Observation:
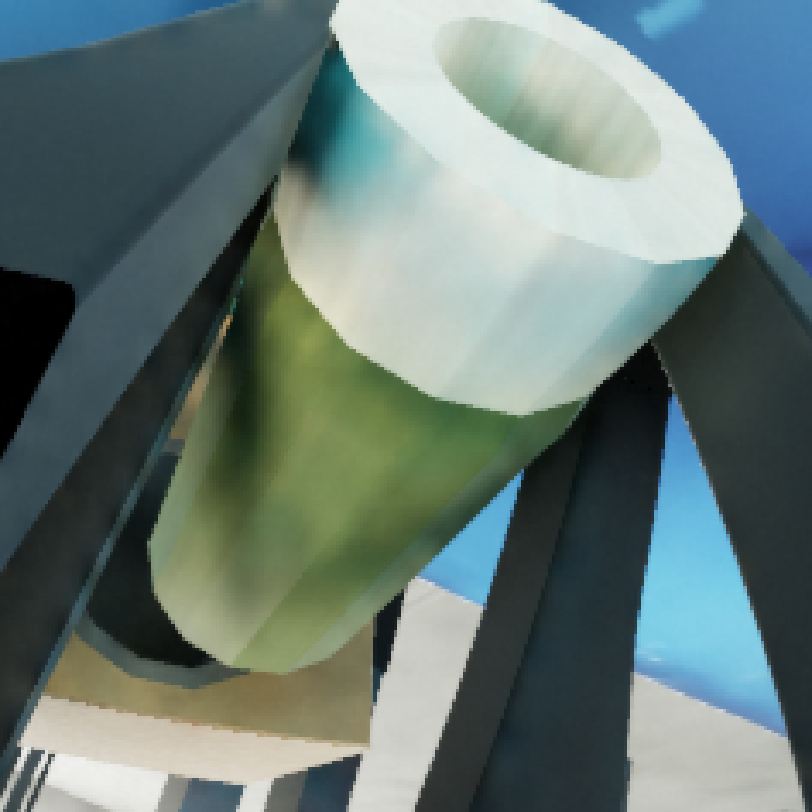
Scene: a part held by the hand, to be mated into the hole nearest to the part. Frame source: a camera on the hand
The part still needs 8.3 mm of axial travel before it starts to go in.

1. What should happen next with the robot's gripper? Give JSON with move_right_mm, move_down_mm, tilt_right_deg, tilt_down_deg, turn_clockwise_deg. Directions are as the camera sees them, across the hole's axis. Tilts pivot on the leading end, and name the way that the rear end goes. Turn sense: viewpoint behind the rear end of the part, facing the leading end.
{"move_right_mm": -7.3, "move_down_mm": -3.1, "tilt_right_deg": 7, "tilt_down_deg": 3, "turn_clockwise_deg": 0}
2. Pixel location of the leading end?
(262, 564)
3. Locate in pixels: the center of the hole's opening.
(179, 555)
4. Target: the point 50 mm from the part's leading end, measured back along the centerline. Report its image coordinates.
(454, 255)
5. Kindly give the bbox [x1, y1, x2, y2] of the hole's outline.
[66, 453, 284, 667]
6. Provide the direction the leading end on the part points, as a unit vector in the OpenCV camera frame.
[-0.23, 0.61, 0.76]
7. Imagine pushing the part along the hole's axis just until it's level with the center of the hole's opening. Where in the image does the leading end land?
(236, 586)
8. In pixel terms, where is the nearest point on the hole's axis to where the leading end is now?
(201, 530)
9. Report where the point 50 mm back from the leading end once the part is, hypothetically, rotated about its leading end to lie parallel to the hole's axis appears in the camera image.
(541, 305)
